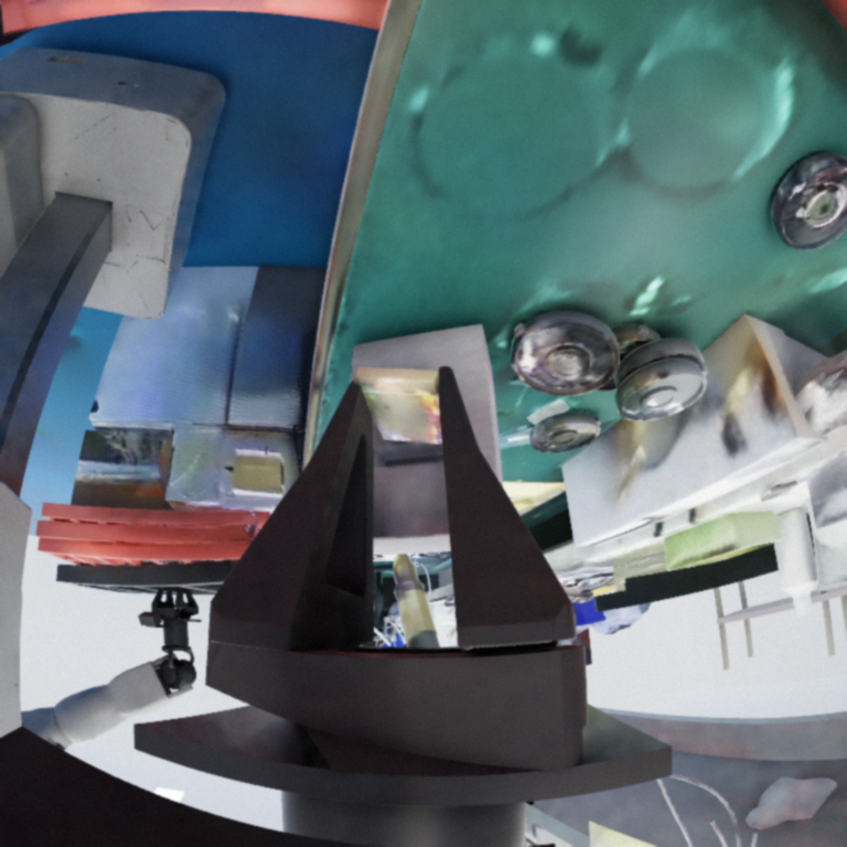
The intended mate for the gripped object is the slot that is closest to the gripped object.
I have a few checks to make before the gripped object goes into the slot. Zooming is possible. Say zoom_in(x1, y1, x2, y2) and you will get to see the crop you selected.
zoom_in(350, 360, 520, 530)
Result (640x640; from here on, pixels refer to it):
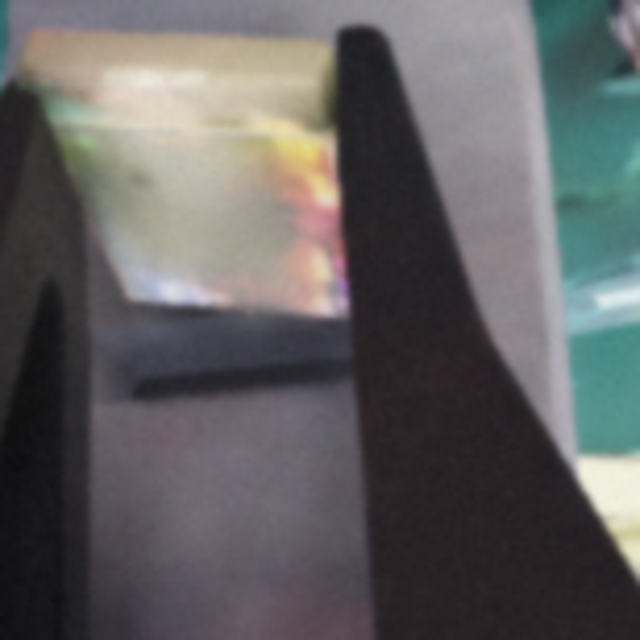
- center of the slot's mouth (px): (224, 353)
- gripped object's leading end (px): (259, 293)
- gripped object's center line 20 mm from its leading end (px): (207, 160)
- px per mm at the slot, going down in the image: 10.0
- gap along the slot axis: 6.7 mm
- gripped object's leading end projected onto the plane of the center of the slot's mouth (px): (277, 321)
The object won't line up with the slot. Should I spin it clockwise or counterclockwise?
Spin it 11° counterclockwise.
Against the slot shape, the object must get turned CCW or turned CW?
CCW
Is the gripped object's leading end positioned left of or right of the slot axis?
right
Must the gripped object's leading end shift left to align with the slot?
yes
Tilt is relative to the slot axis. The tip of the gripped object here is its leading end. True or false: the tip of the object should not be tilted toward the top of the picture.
False
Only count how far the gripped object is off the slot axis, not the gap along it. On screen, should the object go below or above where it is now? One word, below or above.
below
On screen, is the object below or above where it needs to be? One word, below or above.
above
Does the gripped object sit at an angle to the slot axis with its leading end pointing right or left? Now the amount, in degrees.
3 degrees left
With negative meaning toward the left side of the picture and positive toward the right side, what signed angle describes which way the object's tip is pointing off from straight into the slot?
-3°
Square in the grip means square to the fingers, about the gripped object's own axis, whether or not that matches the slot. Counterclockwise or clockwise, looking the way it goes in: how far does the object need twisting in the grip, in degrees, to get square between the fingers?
counterclockwise, 12 degrees
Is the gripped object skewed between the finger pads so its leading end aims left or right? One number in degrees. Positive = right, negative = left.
5
